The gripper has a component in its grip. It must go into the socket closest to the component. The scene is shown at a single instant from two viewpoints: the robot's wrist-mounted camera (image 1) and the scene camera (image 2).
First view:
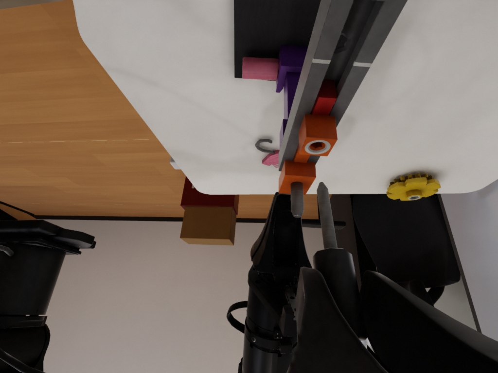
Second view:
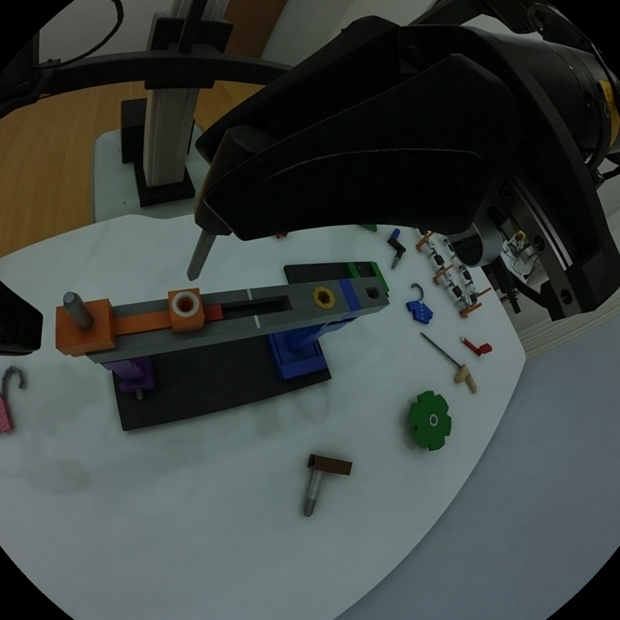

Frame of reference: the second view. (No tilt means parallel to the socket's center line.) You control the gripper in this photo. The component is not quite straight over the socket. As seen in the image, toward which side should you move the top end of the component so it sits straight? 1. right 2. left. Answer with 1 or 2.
2
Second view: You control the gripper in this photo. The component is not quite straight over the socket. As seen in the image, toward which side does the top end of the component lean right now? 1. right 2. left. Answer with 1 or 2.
1
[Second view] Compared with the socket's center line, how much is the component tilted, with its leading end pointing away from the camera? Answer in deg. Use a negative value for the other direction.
-2
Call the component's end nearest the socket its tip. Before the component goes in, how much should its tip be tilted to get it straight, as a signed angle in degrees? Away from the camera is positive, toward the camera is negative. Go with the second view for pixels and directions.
+2°
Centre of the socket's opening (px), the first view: x=317, y=147
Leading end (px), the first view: x=321, y=182
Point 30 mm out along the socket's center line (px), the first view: x=320, y=193
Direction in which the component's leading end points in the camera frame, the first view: [0.04, -0.82, 0.56]
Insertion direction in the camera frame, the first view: [0.06, -0.90, 0.43]
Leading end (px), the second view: x=190, y=279
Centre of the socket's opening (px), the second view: x=185, y=303
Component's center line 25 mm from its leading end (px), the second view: x=204, y=245
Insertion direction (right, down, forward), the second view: [-0.42, 0.42, 0.81]
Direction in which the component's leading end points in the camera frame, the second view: [-0.54, 0.43, 0.72]
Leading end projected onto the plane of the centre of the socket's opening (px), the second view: x=189, y=303
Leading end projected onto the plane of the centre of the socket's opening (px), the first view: x=318, y=145
